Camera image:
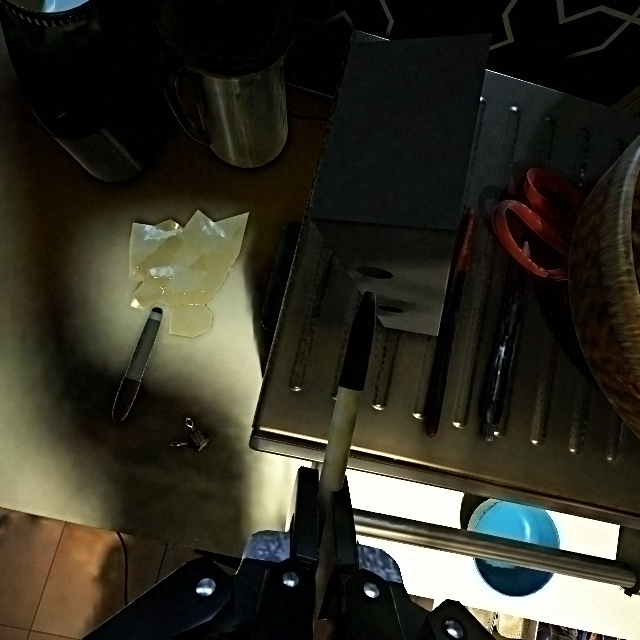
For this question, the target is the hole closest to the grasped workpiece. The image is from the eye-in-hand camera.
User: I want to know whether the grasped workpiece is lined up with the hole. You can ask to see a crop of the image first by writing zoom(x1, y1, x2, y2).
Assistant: zoom(310, 230, 460, 380)
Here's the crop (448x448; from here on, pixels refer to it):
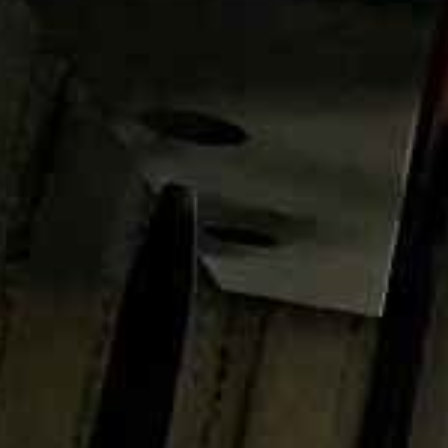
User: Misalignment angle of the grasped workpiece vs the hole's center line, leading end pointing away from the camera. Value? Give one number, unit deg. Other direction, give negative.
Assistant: -1.5
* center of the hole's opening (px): [191, 128]
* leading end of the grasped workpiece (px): [180, 186]
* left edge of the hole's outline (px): [136, 117]
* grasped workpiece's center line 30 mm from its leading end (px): [128, 439]
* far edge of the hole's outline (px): [188, 142]
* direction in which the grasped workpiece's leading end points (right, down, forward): [0.21, -0.97, 0.10]
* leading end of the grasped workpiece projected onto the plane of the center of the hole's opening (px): [191, 132]
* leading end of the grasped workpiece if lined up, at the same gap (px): [180, 183]
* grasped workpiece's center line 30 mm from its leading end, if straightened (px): [128, 439]
